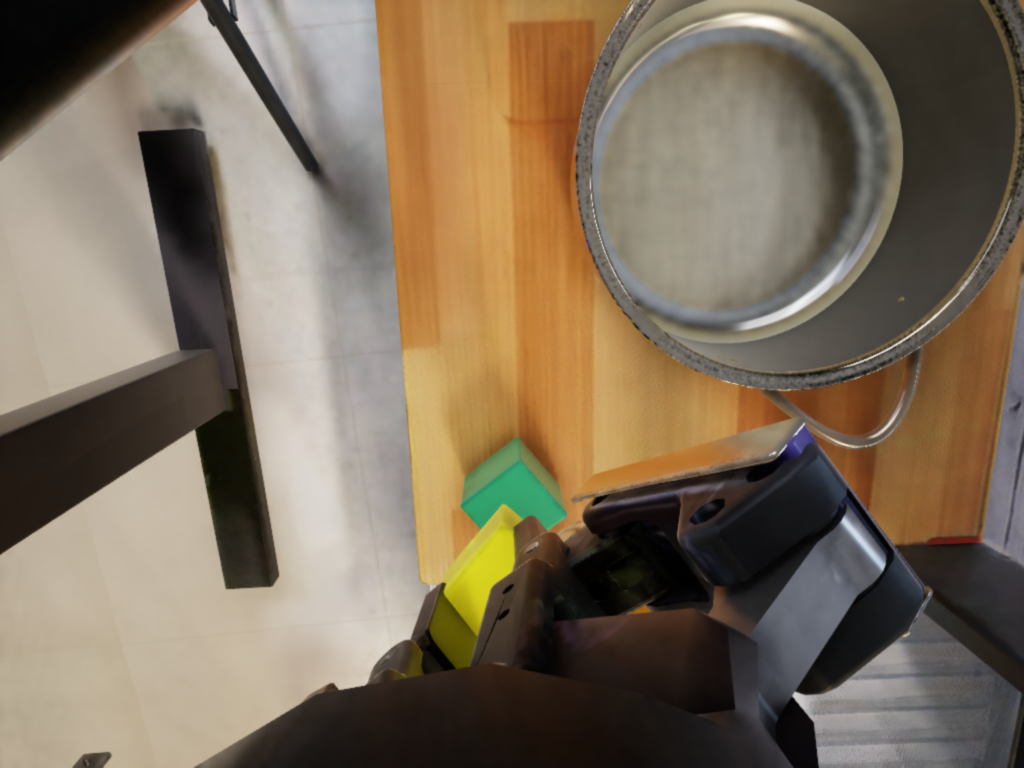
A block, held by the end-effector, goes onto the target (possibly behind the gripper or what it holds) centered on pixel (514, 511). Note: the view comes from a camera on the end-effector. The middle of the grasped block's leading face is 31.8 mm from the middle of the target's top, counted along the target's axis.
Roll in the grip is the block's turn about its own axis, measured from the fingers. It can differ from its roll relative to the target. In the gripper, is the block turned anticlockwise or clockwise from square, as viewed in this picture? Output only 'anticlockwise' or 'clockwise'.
anticlockwise
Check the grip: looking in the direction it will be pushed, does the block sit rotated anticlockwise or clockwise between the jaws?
It sits rotated anticlockwise between the jaws.
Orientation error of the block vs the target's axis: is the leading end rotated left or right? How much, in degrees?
1° right
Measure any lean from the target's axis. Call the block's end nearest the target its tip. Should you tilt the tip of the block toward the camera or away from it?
toward
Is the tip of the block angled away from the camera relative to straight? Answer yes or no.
yes
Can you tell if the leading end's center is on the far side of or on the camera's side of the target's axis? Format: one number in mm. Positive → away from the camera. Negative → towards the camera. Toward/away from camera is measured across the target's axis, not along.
3.8
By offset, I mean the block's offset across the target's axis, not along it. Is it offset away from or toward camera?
Away
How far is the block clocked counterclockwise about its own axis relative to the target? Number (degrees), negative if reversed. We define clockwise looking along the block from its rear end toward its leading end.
11
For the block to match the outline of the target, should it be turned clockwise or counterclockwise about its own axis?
Clockwise
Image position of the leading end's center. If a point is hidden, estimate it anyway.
[508, 565]
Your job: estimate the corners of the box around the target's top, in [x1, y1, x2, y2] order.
[459, 460, 568, 560]
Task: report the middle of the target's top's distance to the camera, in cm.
23.5 cm
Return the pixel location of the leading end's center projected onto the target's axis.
[516, 554]
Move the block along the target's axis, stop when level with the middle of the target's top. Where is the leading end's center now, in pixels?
[507, 521]
